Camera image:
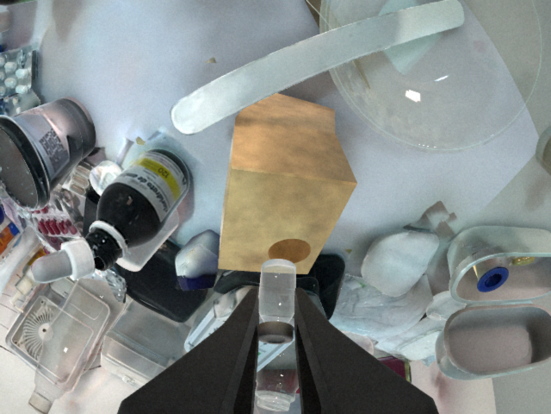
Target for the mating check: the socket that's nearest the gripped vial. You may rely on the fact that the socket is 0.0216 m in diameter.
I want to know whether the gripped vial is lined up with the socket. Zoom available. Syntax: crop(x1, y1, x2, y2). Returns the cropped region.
crop(180, 200, 360, 380)
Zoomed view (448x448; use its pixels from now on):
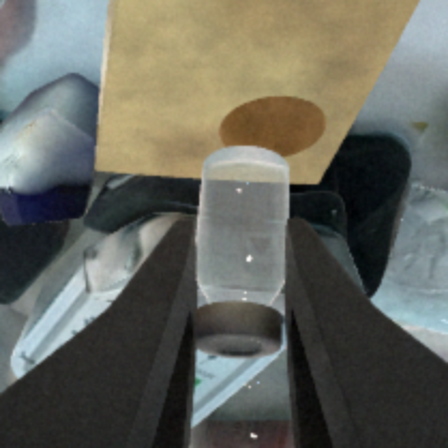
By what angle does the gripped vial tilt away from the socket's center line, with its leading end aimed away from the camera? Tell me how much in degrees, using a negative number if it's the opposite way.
0.9
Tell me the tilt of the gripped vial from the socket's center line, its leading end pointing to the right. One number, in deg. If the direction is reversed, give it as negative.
6.8
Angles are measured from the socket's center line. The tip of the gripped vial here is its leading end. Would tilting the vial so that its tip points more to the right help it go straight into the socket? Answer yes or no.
no
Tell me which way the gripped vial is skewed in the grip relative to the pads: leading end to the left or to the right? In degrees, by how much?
Right, 3.0°
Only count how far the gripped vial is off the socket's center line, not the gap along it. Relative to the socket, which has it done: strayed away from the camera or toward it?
toward
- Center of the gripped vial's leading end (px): [246, 170]
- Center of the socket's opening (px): [273, 129]
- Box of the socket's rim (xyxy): [219, 95, 326, 158]
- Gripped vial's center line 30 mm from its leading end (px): [238, 322]
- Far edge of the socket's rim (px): [275, 158]
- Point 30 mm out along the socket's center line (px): [290, 265]
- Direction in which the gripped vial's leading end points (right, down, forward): [0.05, -0.71, 0.71]
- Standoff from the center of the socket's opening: 11.9 mm
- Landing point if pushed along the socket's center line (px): [241, 118]
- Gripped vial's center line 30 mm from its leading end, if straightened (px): [260, 322]
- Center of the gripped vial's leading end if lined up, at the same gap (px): [279, 179]
